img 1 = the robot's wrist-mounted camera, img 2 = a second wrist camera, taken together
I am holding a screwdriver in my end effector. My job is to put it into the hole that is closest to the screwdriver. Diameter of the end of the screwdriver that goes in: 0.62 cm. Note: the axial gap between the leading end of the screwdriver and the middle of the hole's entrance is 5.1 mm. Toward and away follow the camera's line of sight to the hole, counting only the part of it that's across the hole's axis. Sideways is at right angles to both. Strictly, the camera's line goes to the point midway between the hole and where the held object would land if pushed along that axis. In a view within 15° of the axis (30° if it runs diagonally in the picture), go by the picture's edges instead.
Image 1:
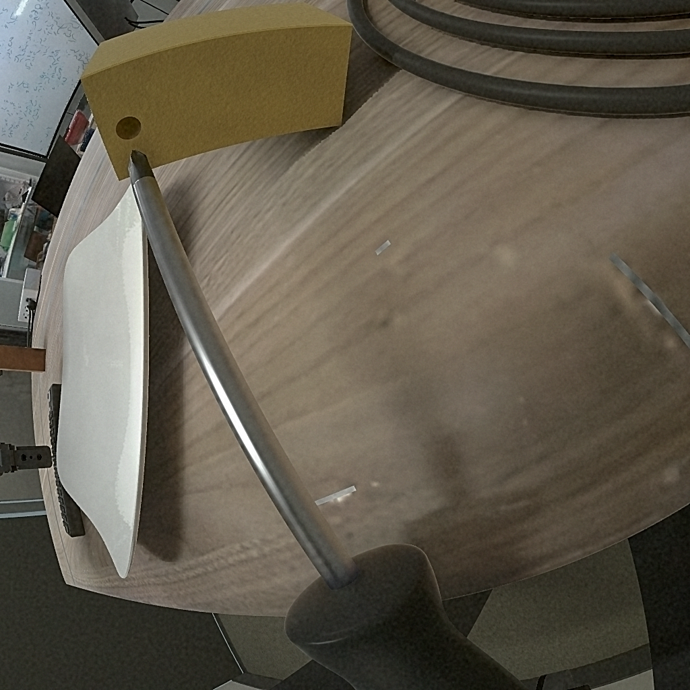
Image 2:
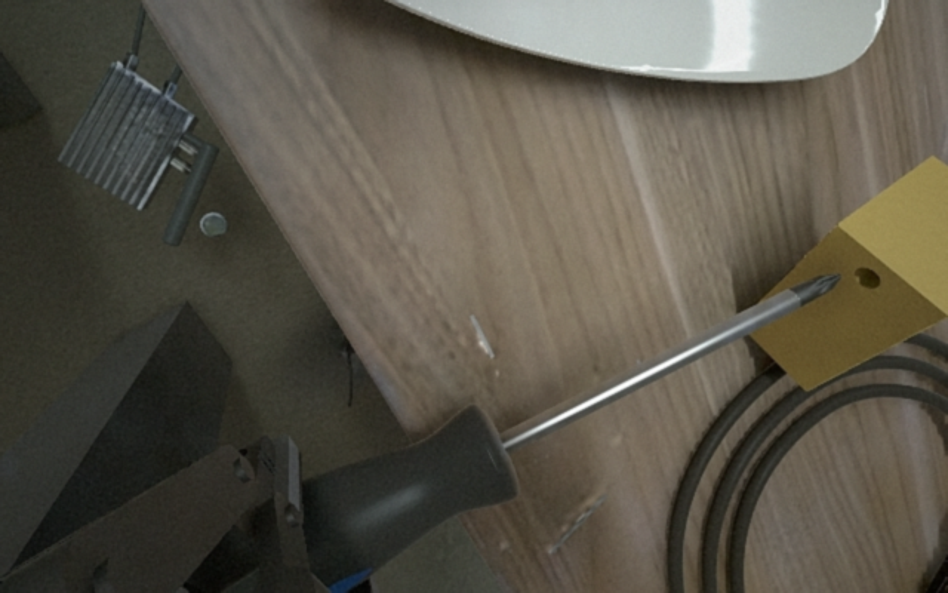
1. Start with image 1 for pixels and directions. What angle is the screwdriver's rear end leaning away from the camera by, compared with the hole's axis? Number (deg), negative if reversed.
7

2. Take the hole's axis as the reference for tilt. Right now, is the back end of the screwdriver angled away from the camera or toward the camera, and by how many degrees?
Away from the camera, 7 degrees

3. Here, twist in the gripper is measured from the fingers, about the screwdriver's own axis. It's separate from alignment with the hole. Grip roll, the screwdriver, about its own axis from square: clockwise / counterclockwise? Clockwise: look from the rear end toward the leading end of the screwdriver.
counterclockwise

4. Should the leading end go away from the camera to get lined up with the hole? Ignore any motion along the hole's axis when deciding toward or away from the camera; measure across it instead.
no

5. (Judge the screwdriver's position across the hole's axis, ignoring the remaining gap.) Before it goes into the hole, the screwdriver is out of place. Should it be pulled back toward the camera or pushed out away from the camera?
Pulled back

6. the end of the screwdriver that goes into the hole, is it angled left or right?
left

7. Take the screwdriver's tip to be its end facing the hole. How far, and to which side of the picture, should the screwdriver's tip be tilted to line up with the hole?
12° to the right
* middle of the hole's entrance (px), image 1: (128, 128)
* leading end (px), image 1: (133, 151)
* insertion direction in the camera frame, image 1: [-0.40, -0.84, 0.37]
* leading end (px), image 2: (839, 275)
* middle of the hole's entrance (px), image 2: (867, 278)
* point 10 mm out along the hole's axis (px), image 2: (843, 296)
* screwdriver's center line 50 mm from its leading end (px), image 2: (682, 353)
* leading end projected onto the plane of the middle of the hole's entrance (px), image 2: (851, 266)
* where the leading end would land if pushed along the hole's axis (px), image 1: (134, 142)
